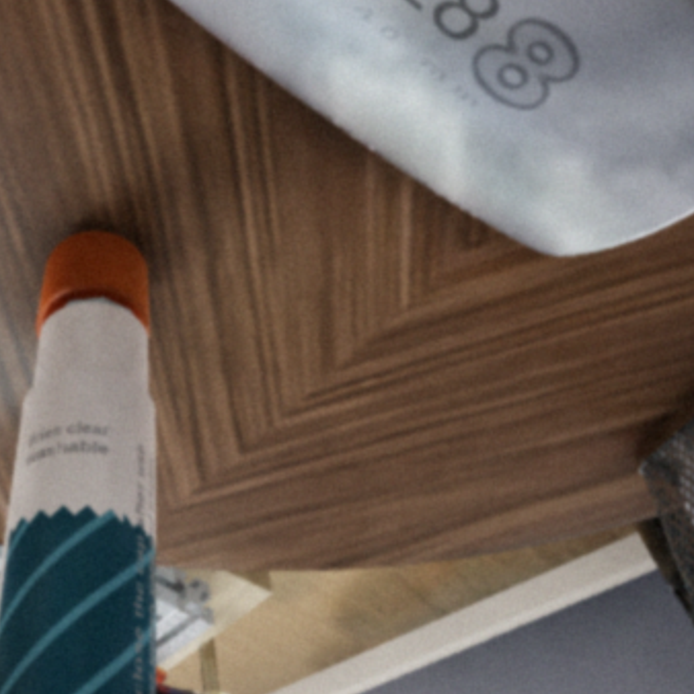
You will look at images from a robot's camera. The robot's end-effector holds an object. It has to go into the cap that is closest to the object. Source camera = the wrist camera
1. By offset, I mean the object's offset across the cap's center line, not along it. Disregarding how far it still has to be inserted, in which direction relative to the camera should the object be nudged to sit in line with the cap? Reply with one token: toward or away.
away

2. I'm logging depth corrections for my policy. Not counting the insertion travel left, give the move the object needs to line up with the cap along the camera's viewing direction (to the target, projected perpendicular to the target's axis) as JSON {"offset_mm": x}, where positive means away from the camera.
{"offset_mm": 7}

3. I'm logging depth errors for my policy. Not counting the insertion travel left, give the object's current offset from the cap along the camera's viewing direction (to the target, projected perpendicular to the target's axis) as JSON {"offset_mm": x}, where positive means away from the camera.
{"offset_mm": -7}

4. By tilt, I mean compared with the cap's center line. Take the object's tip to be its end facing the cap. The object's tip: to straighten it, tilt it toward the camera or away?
Away, by 8°.
